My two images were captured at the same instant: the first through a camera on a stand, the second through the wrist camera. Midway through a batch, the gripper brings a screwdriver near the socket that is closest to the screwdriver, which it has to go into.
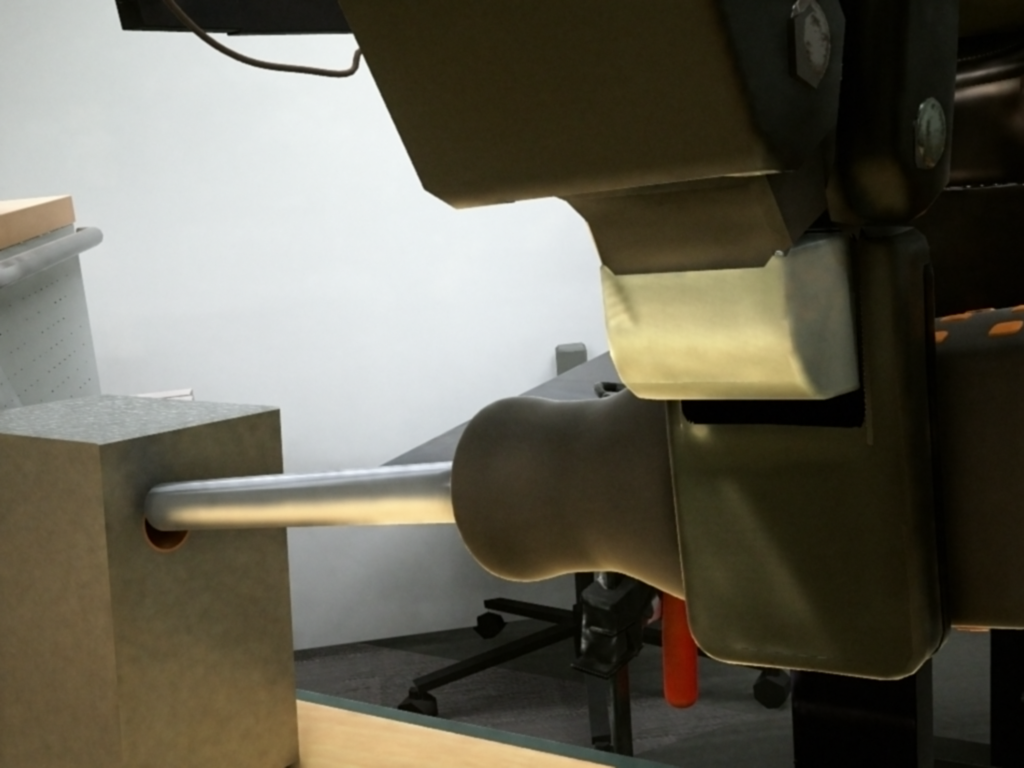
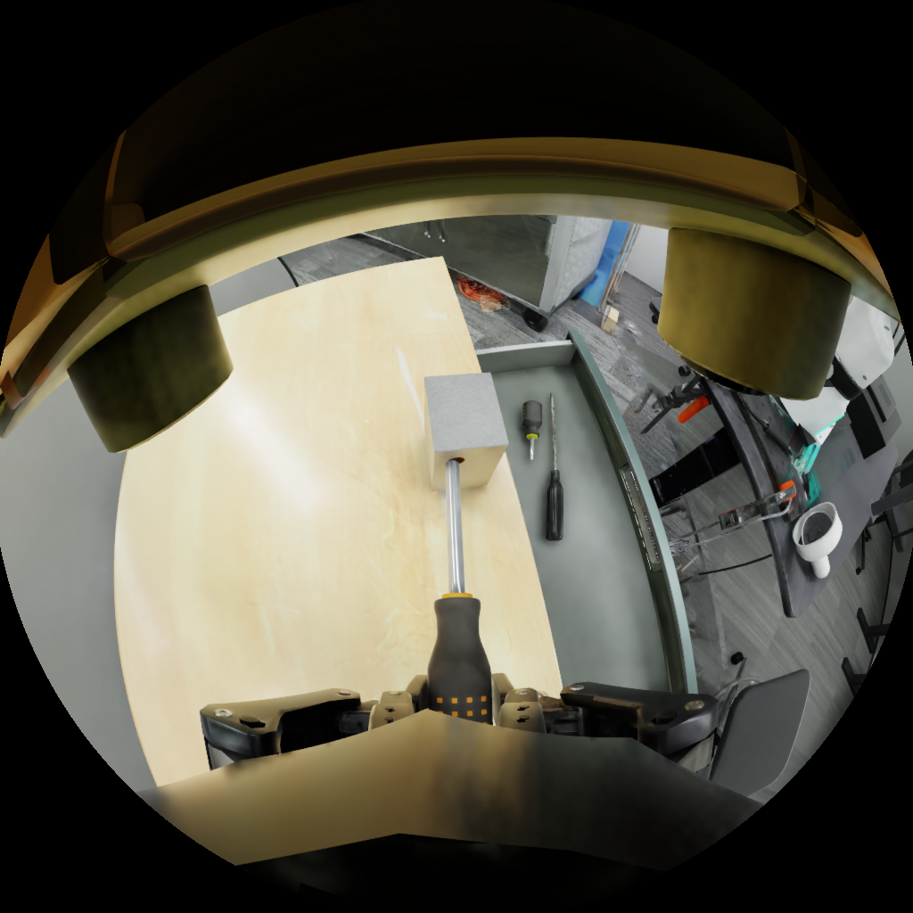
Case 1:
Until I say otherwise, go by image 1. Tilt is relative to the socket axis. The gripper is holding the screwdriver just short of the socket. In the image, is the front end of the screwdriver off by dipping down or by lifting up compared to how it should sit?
down

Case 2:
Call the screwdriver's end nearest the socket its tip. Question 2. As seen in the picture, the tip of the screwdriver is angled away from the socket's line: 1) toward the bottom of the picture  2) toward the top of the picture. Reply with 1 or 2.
1

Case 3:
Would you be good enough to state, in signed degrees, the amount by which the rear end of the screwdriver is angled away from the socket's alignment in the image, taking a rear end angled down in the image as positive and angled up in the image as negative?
-6°

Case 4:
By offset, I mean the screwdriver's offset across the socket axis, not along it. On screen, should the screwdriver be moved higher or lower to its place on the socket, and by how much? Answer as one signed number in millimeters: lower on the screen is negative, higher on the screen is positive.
-2 mm

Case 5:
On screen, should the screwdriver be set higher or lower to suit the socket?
lower

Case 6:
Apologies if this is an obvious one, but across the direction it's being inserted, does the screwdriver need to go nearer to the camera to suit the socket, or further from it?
further

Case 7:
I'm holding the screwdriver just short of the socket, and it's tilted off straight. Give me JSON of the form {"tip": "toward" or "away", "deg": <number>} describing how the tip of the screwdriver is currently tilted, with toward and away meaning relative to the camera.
{"tip": "away", "deg": 10}

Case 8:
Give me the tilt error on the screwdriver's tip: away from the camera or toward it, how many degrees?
Away from the camera, 10°
